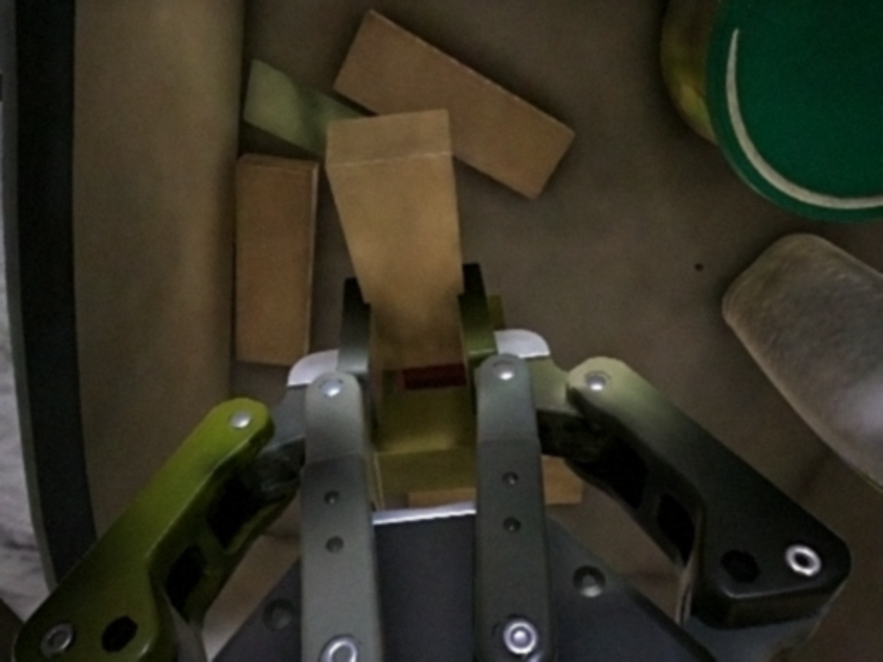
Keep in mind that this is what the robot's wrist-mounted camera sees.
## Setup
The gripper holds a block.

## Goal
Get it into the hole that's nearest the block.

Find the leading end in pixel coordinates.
[425, 346]
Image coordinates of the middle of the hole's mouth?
[441, 363]
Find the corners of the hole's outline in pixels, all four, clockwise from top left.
[396, 344], [482, 337], [487, 383], [398, 390]
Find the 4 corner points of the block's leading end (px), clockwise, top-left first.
[383, 330], [466, 322], [470, 363], [383, 371]
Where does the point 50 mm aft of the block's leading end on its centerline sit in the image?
[403, 225]
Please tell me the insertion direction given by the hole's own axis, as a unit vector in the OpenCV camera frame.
[0.04, 0.48, 0.87]
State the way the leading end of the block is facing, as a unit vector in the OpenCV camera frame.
[0.08, 0.58, 0.81]
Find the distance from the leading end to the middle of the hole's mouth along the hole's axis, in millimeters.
1.9 mm
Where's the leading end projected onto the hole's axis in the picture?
[440, 360]
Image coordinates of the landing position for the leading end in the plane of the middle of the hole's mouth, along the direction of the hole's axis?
[426, 349]
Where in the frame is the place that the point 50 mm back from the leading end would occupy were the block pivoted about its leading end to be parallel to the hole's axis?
[412, 244]
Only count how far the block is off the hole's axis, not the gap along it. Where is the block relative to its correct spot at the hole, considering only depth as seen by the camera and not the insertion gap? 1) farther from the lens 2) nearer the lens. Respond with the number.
1
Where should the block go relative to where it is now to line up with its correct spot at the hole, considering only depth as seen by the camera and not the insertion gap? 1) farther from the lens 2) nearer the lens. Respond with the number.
2
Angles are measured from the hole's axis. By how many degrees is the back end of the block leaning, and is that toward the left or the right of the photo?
2°, toward the left.
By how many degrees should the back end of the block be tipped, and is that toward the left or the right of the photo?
2°, toward the right.
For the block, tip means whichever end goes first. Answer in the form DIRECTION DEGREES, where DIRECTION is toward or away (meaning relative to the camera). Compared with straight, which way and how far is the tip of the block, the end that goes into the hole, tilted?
toward 7
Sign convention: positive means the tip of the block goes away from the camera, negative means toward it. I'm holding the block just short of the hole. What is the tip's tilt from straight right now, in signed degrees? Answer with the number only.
-7
